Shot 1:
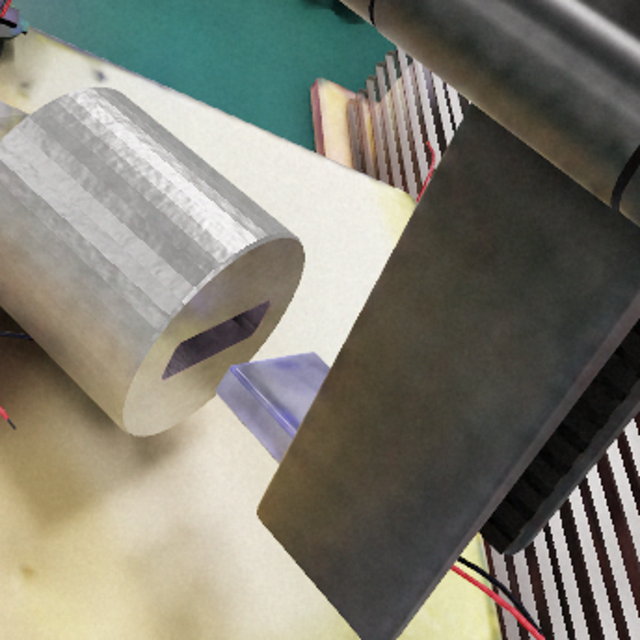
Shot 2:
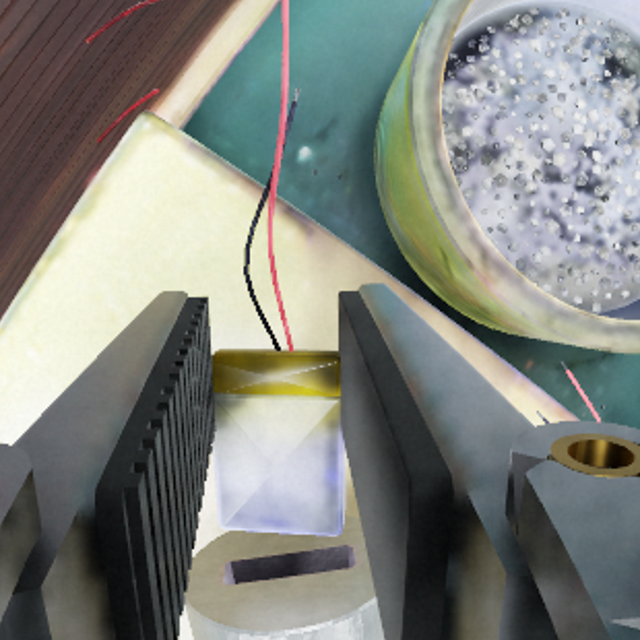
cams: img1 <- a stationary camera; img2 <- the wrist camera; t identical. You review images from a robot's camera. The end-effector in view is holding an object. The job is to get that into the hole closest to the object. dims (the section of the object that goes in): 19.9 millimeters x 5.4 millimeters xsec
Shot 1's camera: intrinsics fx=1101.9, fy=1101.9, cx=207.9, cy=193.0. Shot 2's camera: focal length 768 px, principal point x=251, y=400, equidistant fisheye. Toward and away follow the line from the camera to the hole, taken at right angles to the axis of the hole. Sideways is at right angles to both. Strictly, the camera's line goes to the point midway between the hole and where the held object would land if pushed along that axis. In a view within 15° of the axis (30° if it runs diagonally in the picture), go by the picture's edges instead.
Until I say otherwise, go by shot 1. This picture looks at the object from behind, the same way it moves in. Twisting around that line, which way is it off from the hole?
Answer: Clockwise.
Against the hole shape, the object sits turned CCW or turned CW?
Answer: CW
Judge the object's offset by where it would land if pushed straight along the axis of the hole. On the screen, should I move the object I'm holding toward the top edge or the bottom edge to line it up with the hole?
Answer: bottom
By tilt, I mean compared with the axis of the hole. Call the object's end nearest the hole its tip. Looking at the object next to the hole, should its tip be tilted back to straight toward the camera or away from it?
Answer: Its tip should be tilted back toward the camera.
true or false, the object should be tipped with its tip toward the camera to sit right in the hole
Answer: true
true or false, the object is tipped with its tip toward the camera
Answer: false
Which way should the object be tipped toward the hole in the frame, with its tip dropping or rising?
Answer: dropping
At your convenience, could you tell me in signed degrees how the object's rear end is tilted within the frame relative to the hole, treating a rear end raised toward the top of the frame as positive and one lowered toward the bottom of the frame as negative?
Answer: -4°
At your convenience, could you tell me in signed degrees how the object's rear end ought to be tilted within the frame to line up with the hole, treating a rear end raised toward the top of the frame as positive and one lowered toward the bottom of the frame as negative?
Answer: +4°
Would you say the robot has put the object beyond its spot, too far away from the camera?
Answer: No
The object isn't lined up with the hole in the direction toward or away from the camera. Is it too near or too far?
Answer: Too near
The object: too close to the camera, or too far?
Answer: Too close
